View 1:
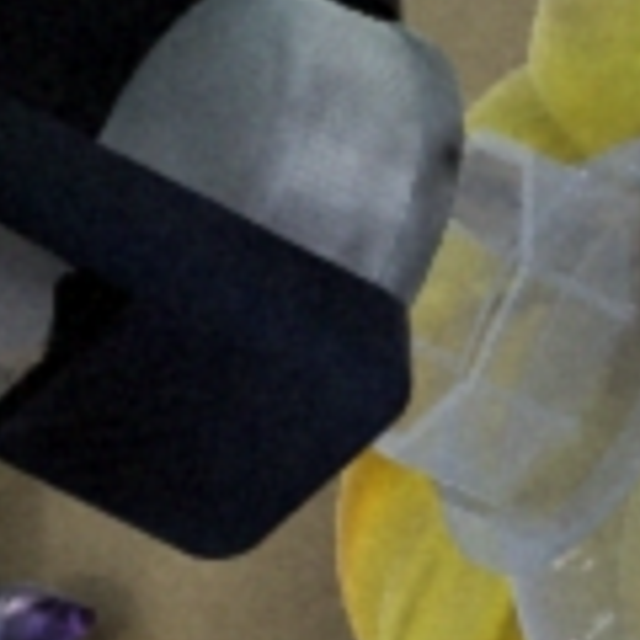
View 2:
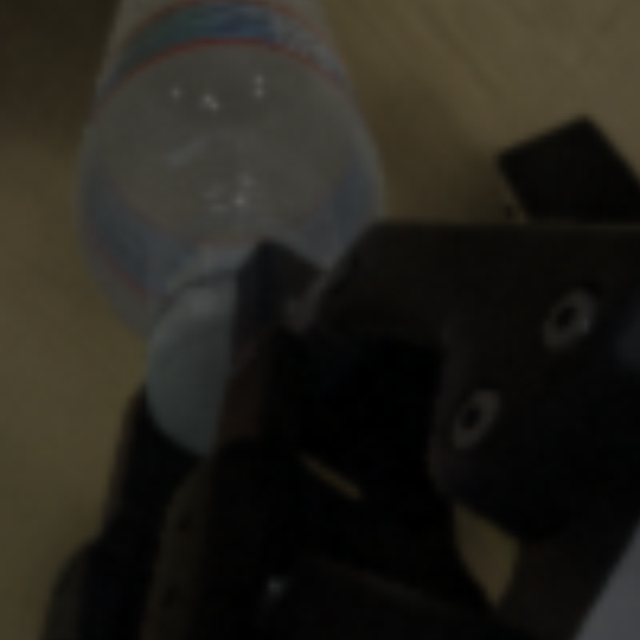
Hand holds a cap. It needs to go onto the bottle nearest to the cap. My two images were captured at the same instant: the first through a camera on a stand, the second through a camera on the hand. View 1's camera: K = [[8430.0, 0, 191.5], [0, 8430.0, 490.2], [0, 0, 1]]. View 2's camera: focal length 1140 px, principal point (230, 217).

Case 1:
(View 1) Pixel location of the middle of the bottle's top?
(436, 291)
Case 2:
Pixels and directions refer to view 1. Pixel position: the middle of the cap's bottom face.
(332, 240)
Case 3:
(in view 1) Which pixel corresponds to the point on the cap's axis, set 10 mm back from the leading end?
(207, 180)
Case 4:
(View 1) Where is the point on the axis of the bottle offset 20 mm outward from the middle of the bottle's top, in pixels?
(179, 175)
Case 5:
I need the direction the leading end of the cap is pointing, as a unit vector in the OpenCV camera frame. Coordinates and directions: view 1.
[0.82, 0.37, 0.44]
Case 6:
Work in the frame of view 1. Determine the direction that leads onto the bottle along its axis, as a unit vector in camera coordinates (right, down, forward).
[0.84, 0.36, 0.41]
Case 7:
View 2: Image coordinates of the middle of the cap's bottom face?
(235, 350)
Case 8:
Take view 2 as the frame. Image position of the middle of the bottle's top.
(234, 321)
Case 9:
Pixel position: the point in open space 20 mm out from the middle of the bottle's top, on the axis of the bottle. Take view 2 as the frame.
(238, 388)
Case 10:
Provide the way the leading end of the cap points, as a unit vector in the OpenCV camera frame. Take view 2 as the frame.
[0.00, -0.39, 0.92]
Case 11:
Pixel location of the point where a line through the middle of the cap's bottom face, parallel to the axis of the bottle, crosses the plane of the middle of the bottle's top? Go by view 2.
(234, 325)
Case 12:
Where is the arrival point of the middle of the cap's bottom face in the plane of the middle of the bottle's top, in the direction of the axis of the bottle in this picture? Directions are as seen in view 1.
(433, 286)
